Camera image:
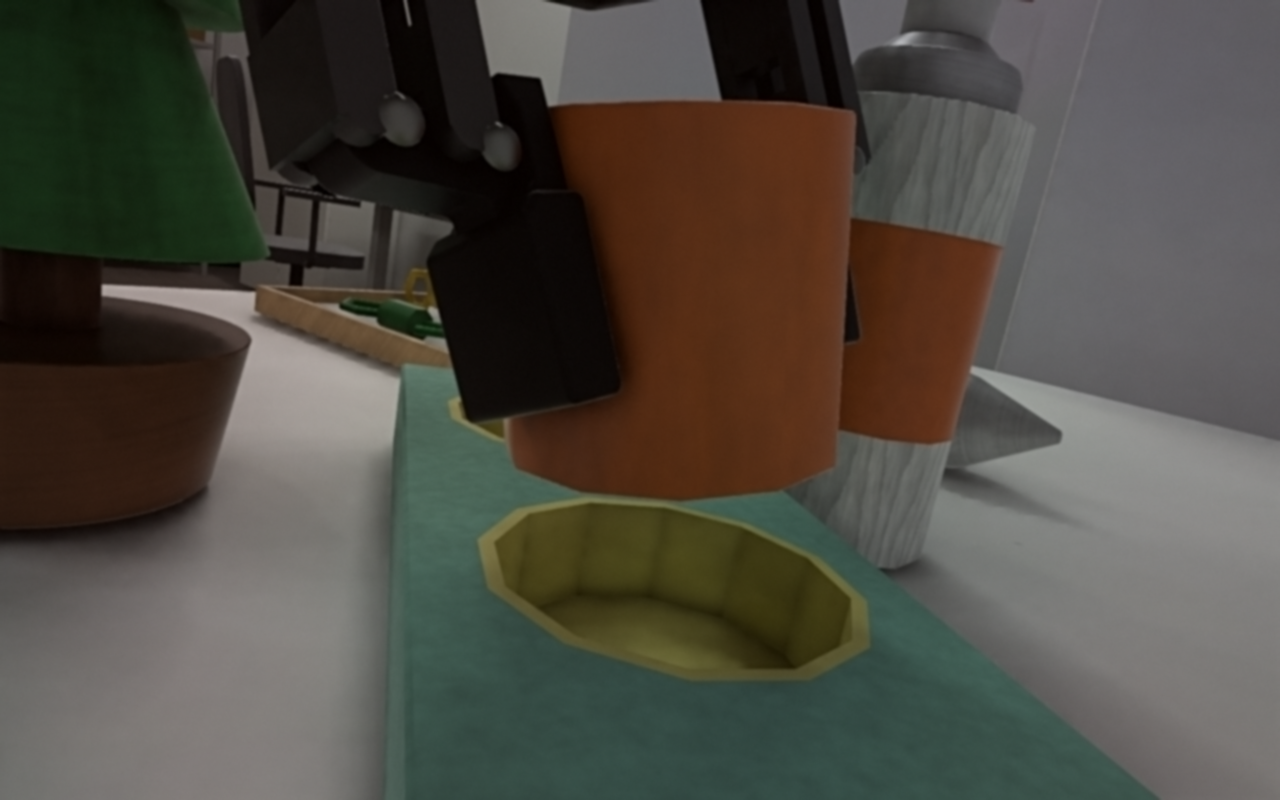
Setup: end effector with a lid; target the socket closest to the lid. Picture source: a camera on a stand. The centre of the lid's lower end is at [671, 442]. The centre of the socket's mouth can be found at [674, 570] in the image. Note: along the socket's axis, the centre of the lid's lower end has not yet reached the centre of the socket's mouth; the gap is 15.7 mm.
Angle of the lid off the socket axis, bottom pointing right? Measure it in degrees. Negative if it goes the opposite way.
10

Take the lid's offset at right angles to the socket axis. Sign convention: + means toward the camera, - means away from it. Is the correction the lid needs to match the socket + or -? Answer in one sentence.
The correction is +.

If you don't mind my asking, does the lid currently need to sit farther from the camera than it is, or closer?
closer

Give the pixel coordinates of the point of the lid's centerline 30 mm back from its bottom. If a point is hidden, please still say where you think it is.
[672, 206]

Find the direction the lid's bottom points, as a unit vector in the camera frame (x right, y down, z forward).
[0.00, 0.97, 0.24]

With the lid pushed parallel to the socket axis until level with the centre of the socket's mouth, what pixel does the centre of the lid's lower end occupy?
[649, 553]

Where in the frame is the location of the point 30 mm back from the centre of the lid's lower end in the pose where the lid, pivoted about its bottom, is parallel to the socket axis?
[716, 210]
